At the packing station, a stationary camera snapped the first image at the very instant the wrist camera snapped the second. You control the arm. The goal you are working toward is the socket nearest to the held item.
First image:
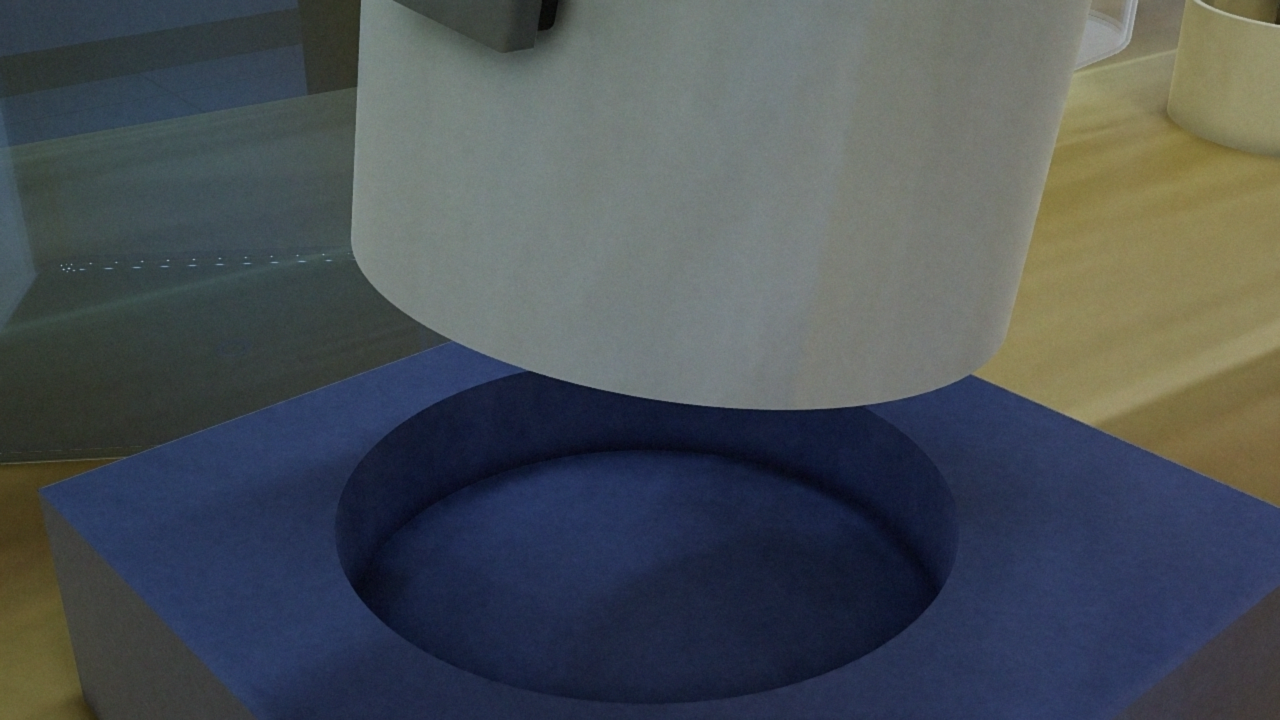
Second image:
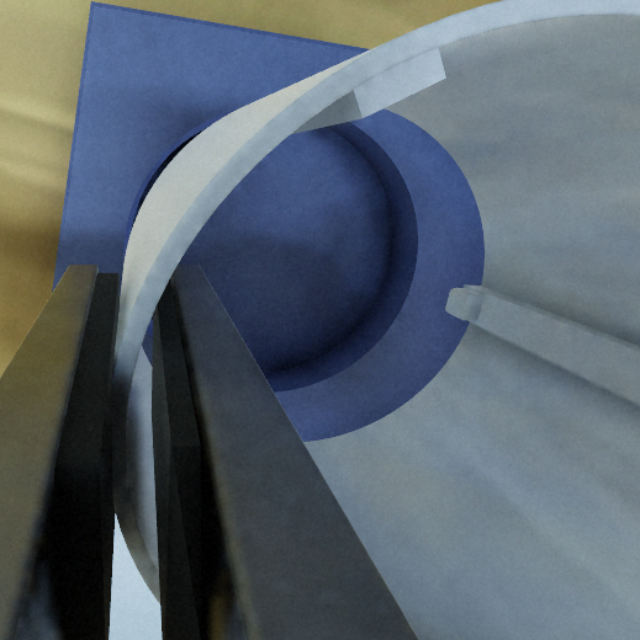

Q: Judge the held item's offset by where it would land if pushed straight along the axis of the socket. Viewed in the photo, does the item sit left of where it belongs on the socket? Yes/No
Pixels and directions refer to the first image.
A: No
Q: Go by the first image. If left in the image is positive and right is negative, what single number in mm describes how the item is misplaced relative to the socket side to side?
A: -4.3 mm
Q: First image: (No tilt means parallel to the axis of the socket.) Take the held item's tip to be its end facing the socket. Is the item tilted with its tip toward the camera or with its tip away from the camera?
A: It's tilted 2° with its tip toward the camera.
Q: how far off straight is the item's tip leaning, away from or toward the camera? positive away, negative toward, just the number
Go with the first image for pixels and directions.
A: -2°
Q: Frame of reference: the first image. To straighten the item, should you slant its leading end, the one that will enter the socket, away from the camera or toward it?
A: away
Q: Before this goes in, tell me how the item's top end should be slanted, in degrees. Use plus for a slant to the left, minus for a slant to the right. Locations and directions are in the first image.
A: +7°
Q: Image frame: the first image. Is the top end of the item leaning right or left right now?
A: Right
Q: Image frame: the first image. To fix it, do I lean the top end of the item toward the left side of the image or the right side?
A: Left side
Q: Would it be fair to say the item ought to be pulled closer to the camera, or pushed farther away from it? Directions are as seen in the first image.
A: pulled
